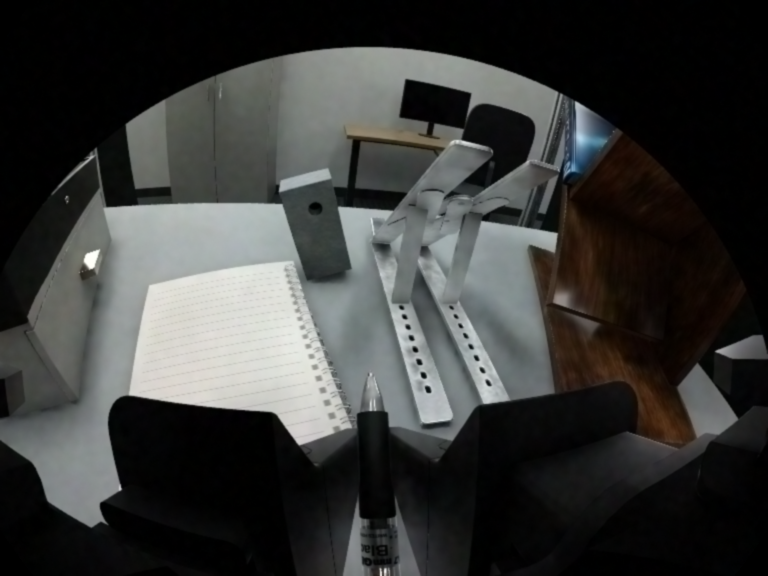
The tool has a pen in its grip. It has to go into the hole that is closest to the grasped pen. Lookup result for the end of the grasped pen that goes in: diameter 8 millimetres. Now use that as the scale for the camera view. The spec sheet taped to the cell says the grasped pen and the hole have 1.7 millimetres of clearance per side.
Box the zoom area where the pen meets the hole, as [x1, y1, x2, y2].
[200, 130, 560, 490]
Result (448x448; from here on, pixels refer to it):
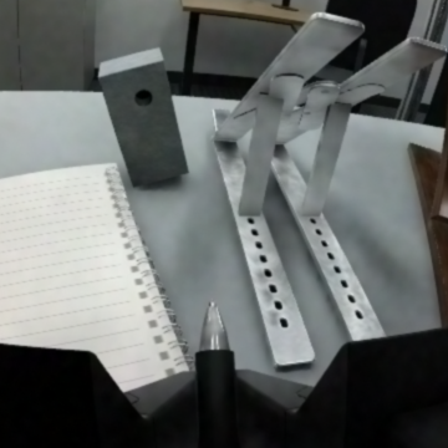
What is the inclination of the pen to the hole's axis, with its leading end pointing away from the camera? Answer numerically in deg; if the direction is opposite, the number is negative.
-17
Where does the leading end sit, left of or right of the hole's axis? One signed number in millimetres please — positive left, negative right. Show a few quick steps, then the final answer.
Leading end at [212, 299], hole at [143, 98]
Gap along the axis ≈ 164.1 mm
Pushed straight in, it lands at [158, 94]
Its miss has a component of 15.0 px right
Scale that way ≈ 1.56 px/mm
Offset = 15.0 / 1.56 = 9.6 mm
Answer: -9.6
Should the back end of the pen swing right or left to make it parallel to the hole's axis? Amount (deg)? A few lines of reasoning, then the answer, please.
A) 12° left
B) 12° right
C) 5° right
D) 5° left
Leading end at [212, 299]
30 mm back along its center line: [216, 399]
If it were straight, that would be at [238, 387]
The difference has a component of 23.3 px left
At about 3.82 px/mm, that's 23.3 / 3.82 = 6.1 mm
Its back end leans asin(6.1 / 30) = 12° that way, so its leading end points right
Answer: B
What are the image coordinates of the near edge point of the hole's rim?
[141, 90]
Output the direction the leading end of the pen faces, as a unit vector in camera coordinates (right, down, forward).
[-0.06, -0.82, 0.58]
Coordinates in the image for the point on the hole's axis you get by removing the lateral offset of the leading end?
[181, 308]
